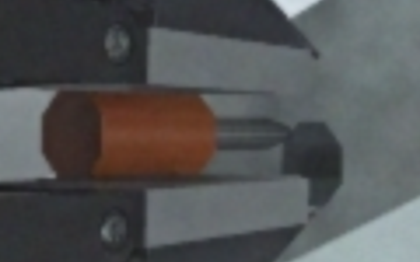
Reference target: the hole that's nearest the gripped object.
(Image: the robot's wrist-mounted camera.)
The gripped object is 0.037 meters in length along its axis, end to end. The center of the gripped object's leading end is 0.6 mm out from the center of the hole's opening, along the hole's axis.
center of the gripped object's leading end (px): (289, 133)
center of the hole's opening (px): (311, 164)
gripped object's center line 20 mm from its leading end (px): (181, 134)
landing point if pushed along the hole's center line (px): (293, 133)
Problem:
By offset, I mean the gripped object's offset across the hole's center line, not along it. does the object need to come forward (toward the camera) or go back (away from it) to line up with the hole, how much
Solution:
forward, 4.0 mm
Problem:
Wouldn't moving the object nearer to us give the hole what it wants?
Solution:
Yes
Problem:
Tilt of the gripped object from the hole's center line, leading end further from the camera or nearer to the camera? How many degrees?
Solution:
3° further
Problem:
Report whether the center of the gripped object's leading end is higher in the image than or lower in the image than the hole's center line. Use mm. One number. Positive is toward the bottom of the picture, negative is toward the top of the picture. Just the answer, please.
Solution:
-4.8
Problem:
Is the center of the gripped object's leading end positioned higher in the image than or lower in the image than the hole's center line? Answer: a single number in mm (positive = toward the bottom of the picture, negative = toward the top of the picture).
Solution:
-4.8
